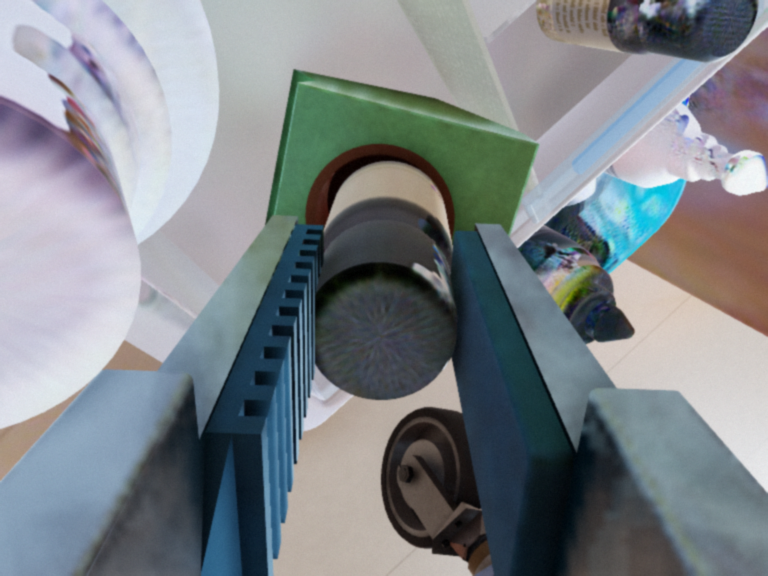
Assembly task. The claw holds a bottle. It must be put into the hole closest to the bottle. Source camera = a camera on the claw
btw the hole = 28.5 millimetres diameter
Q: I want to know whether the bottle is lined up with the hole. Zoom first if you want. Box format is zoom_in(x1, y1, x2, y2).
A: zoom_in(270, 120, 610, 460)
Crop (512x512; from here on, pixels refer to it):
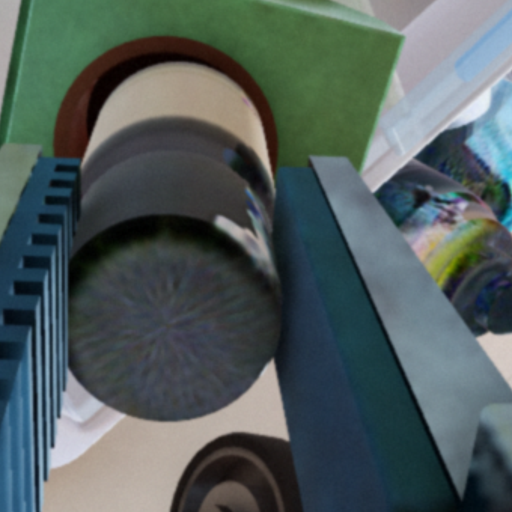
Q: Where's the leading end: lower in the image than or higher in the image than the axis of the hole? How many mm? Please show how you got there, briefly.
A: Leading end at (178, 144), hole at (164, 150)
Gap along the axis ≈ 2.8 mm
Pushed straight in, it lands at (179, 140)
Its miss has a component of 10.5 px up in the image
Scale that way ≈ 6.69 px/mm
Offset = 10.5 / 6.69 = 1.6 mm
Answer: higher, 1.6 mm
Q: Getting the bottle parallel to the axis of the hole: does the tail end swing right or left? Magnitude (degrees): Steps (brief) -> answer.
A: Leading end at (178, 144)
50 mm back along its center line: (168, 288)
If it were straight, that would be at (150, 268)
The difference has a component of 17.8 px right
At about 10.81 px/mm, that's 17.8 / 10.81 = 1.6 mm
Its tail end leans asin(1.6 / 50) = 2° that way, so its leading end points left
Answer: left, 2°
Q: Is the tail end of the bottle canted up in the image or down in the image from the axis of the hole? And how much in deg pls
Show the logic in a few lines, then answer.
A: Leading end at (178, 144)
50 mm back along its center line: (168, 288)
If it were straight, that would be at (150, 268)
The difference has a component of 19.4 px down in the image
At about 10.09 px/mm, that's 19.4 / 10.09 = 1.9 mm
Its tail end leans asin(1.9 / 50) = 2° that way, so its leading end points up in the image
Answer: down, 2°
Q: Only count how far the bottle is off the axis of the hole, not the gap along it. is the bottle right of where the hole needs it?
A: yes
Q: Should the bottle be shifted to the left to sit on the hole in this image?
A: Yes
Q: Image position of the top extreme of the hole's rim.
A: (164, 51)
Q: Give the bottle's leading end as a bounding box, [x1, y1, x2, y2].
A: [94, 60, 263, 224]
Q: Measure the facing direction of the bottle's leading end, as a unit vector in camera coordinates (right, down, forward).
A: [0.03, -0.38, 0.93]
